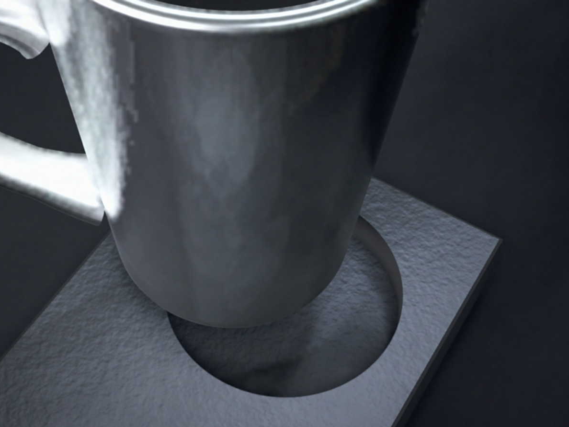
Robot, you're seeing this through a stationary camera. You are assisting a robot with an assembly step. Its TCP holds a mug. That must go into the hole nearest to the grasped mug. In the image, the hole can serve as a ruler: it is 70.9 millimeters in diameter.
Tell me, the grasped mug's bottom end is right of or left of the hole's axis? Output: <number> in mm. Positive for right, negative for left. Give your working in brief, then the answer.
Bottom at x=232, y=227, hole at x=283, y=286
Gap along the axis ≈ 10.6 mm
Pushed straight in, it lands at x=233, y=246
Its miss has a component of 50.8 px left
Scale that way ≈ 3.32 px/mm
Offset = 50.8 / 3.32 = 15.3 mm
Answer: -15.3
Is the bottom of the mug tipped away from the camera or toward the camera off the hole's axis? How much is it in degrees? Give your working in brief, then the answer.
If it were straight, the mug would be seen about 34° from end-on
It's seen about 33° from end-on
Its top leans 34 - 33 = 1° toward the camera, so its bottom points away from the camera
Answer: away, 1 degree
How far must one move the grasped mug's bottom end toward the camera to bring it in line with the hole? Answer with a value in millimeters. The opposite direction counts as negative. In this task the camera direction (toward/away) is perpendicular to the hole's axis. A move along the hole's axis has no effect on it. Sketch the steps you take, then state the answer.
Bottom at x=232, y=227, hole at x=283, y=286
Gap along the axis ≈ 10.6 mm
Pushed straight in, it lands at x=233, y=246
Its miss has a component of 39.0 px away from the camera
Scale that way ≈ 2.83 px/mm
Offset = 39.0 / 2.83 = 13.8 mm
Answer: 13.8
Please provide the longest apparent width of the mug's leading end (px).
228 px
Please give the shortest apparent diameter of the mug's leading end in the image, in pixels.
191 px
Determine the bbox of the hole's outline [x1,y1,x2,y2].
[165, 190, 403, 397]
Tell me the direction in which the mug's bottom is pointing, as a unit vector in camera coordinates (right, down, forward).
[-0.03, 0.54, 0.84]
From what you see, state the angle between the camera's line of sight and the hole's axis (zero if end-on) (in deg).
30 degrees
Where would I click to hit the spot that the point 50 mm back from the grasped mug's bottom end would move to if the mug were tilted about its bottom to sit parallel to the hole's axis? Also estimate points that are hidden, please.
x=229, y=117
